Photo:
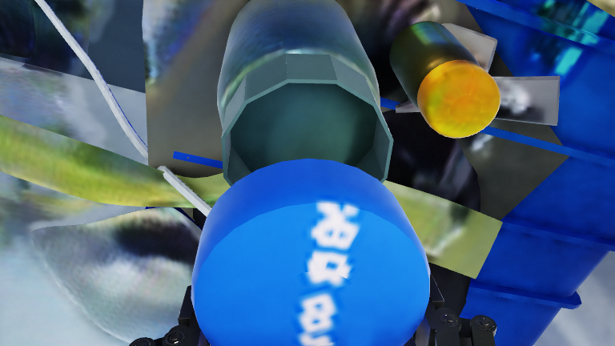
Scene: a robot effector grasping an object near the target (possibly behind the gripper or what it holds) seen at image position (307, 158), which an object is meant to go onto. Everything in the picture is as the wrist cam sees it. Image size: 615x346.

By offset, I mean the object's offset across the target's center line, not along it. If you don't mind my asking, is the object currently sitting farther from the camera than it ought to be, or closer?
farther
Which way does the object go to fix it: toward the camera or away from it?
Toward the camera, 18.2 mm.
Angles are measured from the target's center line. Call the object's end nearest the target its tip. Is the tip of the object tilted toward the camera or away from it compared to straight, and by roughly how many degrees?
Away from the camera, 7°
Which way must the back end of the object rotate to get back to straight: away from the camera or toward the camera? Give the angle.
Away from the camera, 7°
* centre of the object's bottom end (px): x=306, y=252
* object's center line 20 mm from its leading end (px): x=310, y=289
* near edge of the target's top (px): x=299, y=77
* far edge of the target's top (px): x=314, y=225
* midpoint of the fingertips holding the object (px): x=309, y=289
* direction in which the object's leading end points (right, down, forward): [-0.06, -0.45, 0.89]
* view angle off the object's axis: 36°
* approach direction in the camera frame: [-0.07, -0.56, 0.83]
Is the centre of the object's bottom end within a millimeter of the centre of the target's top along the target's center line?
no
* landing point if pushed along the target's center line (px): x=301, y=197
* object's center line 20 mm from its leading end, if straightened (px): x=310, y=295
